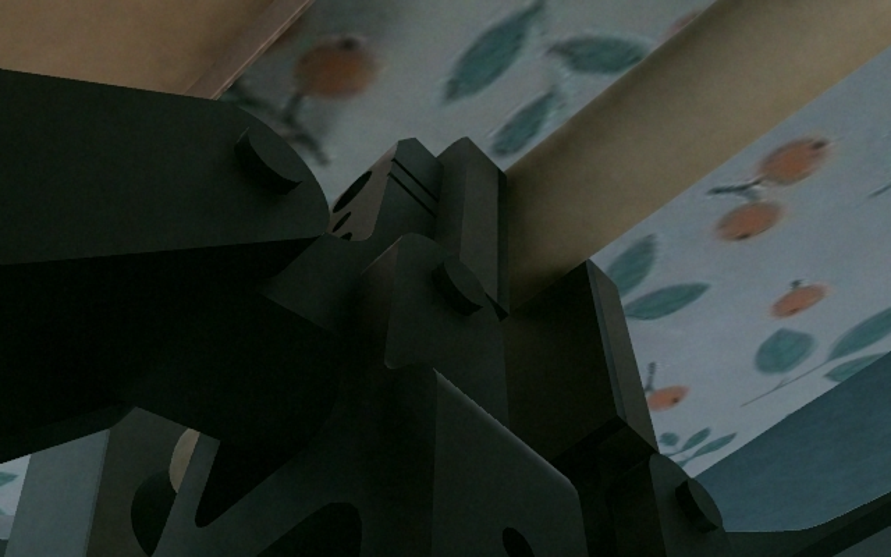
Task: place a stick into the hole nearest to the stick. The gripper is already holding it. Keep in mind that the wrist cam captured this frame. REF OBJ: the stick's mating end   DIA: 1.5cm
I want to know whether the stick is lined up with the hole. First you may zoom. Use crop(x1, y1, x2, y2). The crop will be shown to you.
crop(30, 317, 270, 557)
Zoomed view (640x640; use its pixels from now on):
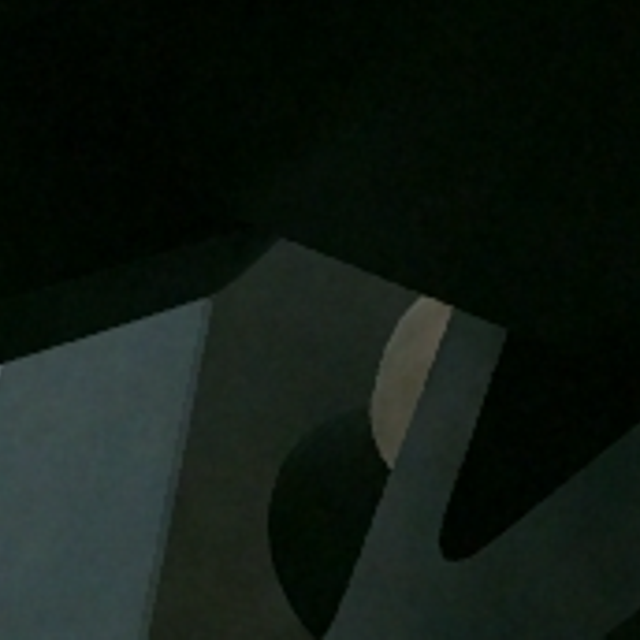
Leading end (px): (441, 428)
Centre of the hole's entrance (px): (407, 545)
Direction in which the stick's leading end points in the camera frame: [-0.70, 0.54, 0.47]
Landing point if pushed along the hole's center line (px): (397, 464)
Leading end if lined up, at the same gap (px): (452, 510)

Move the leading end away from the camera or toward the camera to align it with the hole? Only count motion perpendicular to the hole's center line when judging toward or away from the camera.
Toward
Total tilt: 1°
